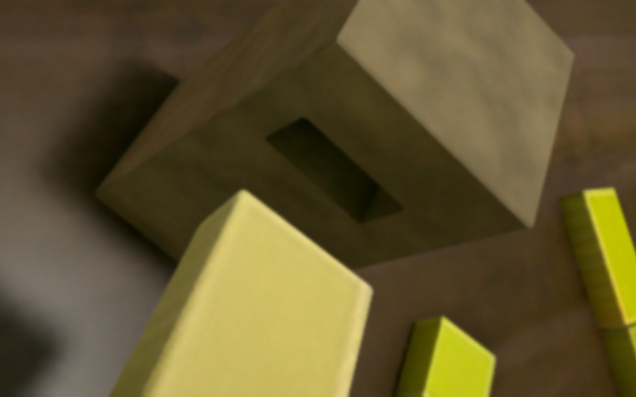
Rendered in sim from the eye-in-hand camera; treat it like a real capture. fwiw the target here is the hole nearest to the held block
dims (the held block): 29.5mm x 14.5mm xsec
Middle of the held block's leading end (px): [286, 254]
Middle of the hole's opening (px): [333, 173]
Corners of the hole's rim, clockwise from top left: [263, 138], [304, 115], [406, 209], [359, 224]
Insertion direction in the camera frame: [0.41, -0.66, 0.63]
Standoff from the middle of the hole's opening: 28 mm
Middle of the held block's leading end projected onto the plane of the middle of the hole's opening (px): [344, 140]
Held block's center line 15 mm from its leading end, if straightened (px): [248, 330]
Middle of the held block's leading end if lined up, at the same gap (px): [278, 283]
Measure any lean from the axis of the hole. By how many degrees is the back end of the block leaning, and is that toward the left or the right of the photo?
5.0°, toward the right.
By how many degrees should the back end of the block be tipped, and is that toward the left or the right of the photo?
5.0°, toward the left.
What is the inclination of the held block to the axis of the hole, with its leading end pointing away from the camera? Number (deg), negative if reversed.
11.9
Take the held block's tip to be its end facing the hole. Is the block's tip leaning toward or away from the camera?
It's leaning away from the camera.
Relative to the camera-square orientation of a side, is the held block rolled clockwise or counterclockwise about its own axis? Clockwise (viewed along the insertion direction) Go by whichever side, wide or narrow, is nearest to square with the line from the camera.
Clockwise
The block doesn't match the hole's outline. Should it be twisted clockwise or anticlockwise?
clockwise
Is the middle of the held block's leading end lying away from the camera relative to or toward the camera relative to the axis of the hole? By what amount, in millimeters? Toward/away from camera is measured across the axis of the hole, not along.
12 mm toward
